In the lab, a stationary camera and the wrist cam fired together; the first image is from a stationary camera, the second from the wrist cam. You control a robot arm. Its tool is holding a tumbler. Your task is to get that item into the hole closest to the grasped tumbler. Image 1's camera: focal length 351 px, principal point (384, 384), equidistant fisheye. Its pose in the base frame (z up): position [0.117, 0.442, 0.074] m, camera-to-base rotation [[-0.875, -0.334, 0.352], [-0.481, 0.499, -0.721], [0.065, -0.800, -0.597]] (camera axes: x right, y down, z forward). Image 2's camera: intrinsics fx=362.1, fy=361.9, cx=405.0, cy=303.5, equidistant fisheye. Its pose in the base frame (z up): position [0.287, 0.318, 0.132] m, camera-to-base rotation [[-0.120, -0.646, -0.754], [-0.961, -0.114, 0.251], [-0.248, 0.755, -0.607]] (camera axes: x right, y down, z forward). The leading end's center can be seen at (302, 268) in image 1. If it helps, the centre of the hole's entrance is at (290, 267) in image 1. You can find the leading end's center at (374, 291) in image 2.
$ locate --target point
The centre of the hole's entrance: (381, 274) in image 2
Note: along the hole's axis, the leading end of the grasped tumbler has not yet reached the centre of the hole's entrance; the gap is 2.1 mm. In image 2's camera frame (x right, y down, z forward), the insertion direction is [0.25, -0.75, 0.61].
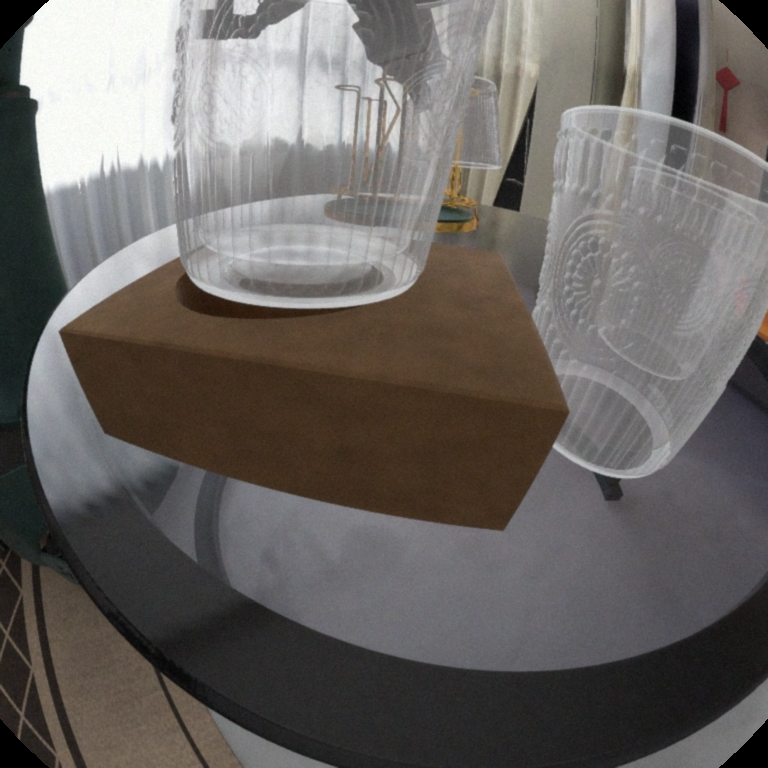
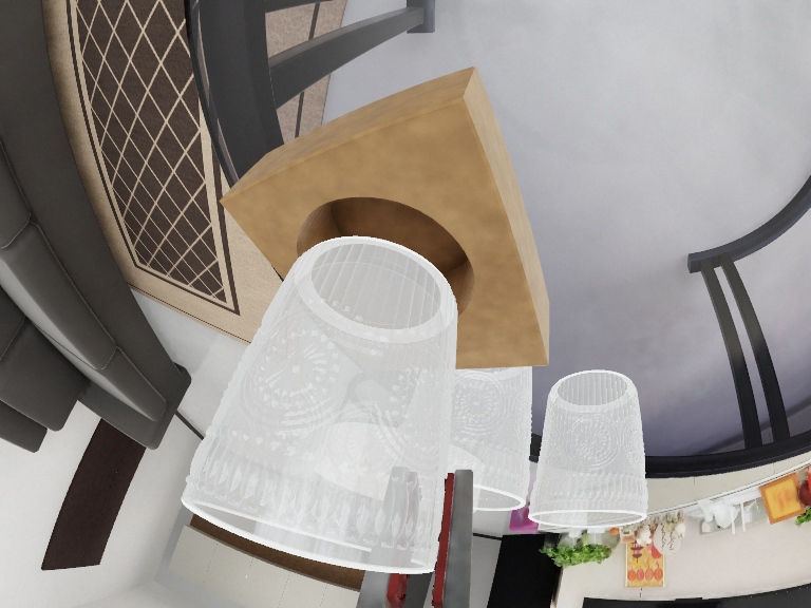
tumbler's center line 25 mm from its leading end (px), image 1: (308, 182)
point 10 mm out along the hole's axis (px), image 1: (289, 236)
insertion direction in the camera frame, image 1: [-0.06, 0.80, 0.60]
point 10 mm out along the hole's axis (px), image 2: (373, 293)
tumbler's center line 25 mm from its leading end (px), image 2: (359, 344)
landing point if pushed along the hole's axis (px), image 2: (376, 288)
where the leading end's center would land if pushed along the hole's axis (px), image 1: (302, 275)
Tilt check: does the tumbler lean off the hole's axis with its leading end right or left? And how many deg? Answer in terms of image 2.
5 degrees left
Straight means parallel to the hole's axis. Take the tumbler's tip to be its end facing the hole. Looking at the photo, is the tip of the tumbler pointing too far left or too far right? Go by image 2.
It's pointing too far left.
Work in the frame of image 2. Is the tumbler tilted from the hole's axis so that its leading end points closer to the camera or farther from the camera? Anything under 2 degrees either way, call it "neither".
neither
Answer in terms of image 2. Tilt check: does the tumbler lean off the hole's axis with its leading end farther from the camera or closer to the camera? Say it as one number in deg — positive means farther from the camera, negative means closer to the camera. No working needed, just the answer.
-1
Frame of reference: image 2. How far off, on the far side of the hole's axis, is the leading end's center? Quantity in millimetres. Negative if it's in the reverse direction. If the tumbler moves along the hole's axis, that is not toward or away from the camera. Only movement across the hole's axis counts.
8.9
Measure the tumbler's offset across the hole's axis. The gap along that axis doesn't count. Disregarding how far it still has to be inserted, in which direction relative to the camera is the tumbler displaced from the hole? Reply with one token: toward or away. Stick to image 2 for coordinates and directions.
away
